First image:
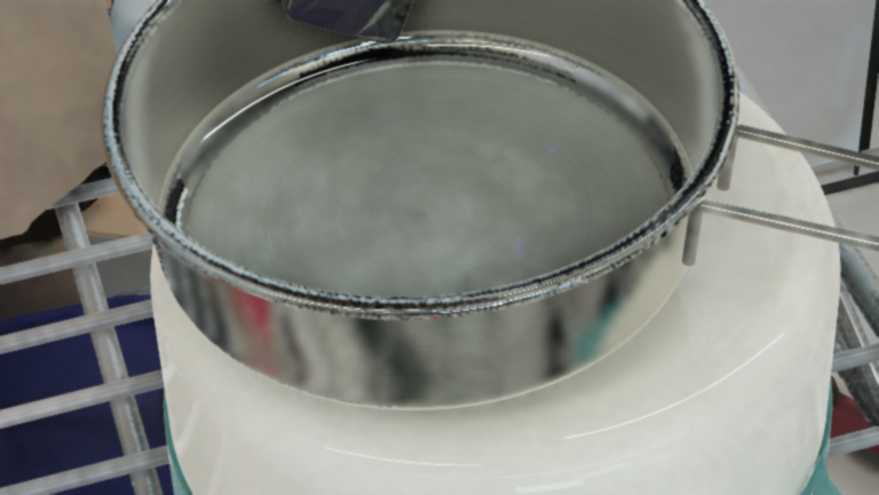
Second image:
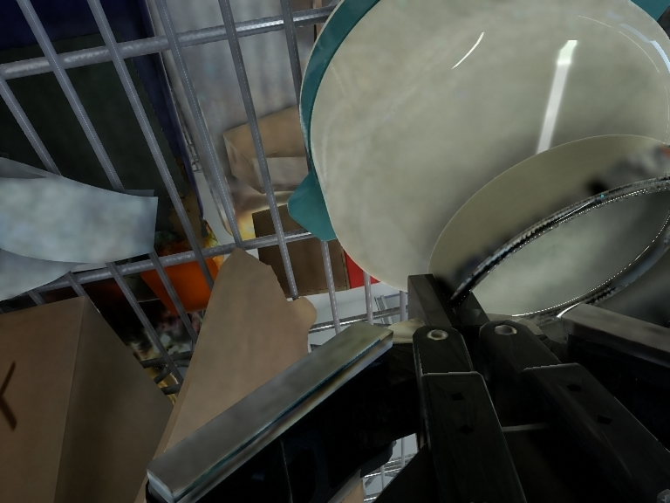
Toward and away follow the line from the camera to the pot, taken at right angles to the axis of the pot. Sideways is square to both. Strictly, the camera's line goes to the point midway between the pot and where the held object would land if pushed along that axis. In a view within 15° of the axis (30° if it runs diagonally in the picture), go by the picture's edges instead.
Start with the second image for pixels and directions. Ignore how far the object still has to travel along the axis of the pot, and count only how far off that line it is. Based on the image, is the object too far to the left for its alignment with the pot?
No
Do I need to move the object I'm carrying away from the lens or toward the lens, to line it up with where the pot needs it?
I need to move it toward the lens.
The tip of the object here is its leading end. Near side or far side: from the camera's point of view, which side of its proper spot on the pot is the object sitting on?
Far side
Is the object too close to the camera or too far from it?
Too far
